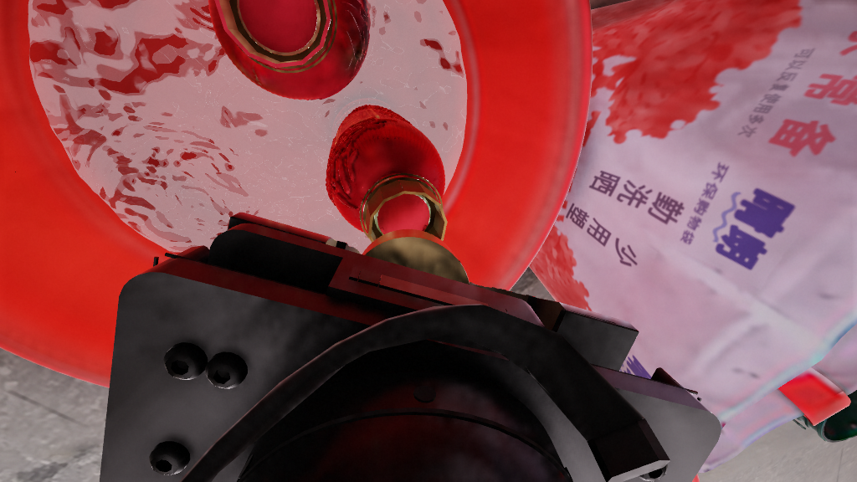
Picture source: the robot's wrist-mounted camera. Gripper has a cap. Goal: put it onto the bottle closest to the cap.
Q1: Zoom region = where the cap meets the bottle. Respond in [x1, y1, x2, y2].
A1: [300, 160, 520, 380]
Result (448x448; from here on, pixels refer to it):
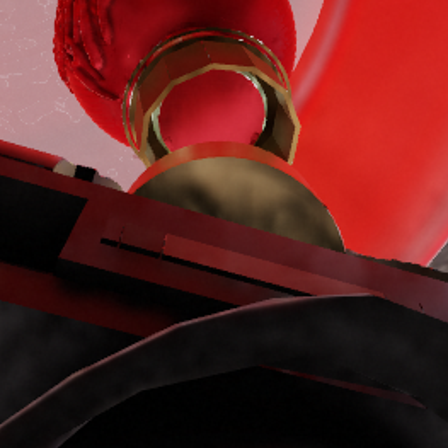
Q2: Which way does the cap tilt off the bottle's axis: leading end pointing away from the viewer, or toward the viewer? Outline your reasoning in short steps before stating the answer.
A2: Leading end at [220, 247]
10 mm back along its center line: [221, 261]
If it were straight, that would be at [229, 273]
The difference has a component of 12.7 px toward the viewer
At about 3.87 px/mm, that's 12.7 / 3.87 = 3.3 mm
Its back end leans asin(3.3 / 10) = 19° that way, so its leading end points away from the viewer
=> Away
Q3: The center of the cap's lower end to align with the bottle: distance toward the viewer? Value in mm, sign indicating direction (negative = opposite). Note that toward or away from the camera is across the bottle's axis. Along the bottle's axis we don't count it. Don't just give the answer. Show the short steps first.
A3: Leading end at [220, 247], bottle at [221, 140]
Gap along the axis ≈ 35.3 mm
Pushed straight on, it lands at [196, 172]
Its miss has a component of 20.9 px away from the viewer
Scale that way ≈ 3.4 px/mm
Offset = 20.9 / 3.4 = 6.1 mm
=> 6.1
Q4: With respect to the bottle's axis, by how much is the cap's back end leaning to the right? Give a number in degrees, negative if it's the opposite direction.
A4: -3
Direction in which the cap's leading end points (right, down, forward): [-0.07, -0.19, 0.98]
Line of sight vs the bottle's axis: 28°
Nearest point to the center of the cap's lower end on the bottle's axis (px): [251, 210]
